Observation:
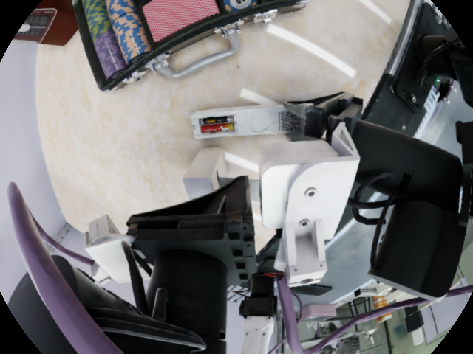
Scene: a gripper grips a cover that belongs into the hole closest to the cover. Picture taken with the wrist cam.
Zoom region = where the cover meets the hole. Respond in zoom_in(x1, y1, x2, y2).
zoom_in(200, 130, 300, 230)
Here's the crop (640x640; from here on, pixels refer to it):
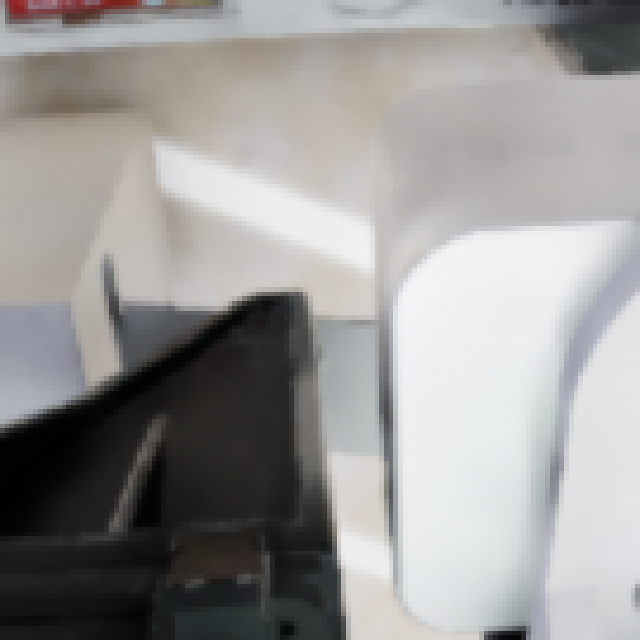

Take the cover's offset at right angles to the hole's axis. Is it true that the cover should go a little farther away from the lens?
Yes

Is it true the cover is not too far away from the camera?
Yes

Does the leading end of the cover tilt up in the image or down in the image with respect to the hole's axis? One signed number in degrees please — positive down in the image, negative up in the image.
-6

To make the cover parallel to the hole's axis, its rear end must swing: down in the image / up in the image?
up

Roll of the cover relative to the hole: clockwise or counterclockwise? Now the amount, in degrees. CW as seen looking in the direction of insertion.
clockwise, 21°

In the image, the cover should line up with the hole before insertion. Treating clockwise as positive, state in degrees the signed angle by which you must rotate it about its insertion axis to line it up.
-21°

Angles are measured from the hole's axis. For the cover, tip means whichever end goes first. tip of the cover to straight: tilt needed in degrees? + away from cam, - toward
-11°

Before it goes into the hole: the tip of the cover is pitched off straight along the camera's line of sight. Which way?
Away from the lens
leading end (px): (126, 362)
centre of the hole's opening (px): (115, 315)
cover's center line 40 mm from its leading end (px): (336, 383)
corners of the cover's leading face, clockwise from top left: (119, 302), (130, 296), (133, 419), (122, 427)
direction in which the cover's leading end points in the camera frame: [-0.94, -0.07, 0.34]
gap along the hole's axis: 6.0 mm
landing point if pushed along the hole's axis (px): (95, 362)
